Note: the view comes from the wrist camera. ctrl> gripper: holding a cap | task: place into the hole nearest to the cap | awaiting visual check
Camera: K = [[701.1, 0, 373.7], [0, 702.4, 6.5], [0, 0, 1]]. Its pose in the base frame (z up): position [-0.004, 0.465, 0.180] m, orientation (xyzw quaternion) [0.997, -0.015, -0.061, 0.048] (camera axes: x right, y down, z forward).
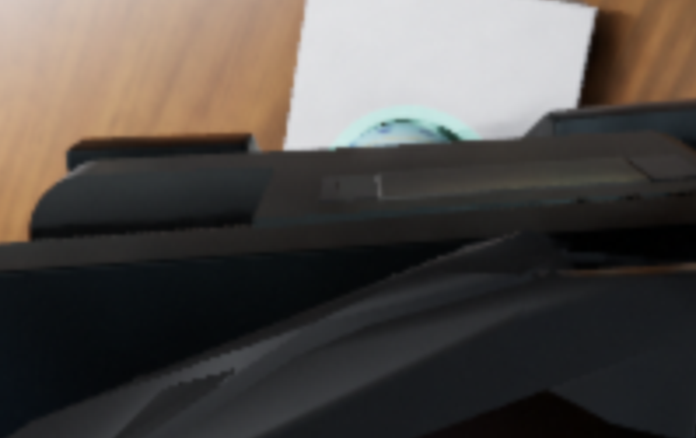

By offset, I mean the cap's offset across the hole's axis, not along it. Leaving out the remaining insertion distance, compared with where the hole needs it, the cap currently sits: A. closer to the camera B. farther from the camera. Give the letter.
A
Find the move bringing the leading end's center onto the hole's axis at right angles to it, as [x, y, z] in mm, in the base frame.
[1.6, -1.8, 0.0]
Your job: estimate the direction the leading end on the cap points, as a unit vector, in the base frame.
[-0.11, 0.00, -0.99]
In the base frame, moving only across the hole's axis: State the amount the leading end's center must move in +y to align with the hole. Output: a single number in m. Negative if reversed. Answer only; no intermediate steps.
-0.0018
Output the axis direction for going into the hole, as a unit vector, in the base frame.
[0.00, 0.00, -1.00]
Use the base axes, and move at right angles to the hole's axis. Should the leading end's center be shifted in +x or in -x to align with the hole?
+x
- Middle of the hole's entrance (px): (409, 197)
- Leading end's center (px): (401, 196)
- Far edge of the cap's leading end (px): (386, 267)
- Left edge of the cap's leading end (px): (327, 181)
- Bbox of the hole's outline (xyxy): [331, 118, 490, 274]
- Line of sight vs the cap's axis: 21 deg
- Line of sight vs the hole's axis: 21 deg
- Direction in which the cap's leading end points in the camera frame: [0.01, -0.10, 1.00]
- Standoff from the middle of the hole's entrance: 0.0041 m
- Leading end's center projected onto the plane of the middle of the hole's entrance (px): (402, 189)
